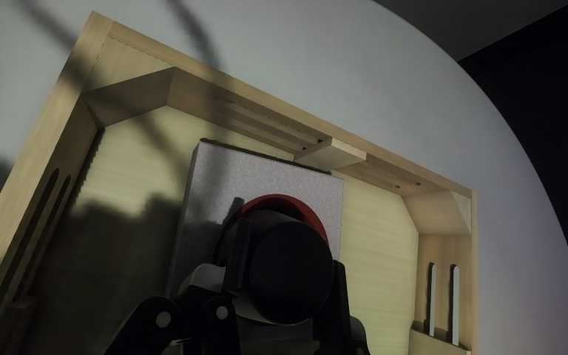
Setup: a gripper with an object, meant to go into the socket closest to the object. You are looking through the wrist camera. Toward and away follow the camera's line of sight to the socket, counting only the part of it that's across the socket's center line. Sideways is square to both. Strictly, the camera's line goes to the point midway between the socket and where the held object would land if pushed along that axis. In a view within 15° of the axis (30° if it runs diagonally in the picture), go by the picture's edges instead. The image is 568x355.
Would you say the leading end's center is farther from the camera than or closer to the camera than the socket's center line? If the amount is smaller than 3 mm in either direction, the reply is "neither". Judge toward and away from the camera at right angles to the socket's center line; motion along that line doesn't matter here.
Closer

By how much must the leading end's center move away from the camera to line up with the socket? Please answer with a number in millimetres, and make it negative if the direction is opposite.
9.8

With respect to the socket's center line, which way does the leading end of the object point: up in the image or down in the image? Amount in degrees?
0.3 deg up

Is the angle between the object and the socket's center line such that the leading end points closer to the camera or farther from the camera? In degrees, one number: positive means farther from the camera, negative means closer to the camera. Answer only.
0.8

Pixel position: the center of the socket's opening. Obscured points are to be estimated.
[278, 257]

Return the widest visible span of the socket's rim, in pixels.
111

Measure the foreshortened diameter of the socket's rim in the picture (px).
95

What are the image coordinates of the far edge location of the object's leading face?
[306, 273]

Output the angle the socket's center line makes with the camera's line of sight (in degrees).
27.4

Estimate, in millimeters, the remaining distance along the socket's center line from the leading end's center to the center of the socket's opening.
1.8 mm

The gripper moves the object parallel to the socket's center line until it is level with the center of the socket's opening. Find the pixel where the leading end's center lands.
[262, 261]

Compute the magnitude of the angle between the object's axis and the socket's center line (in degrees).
0.8
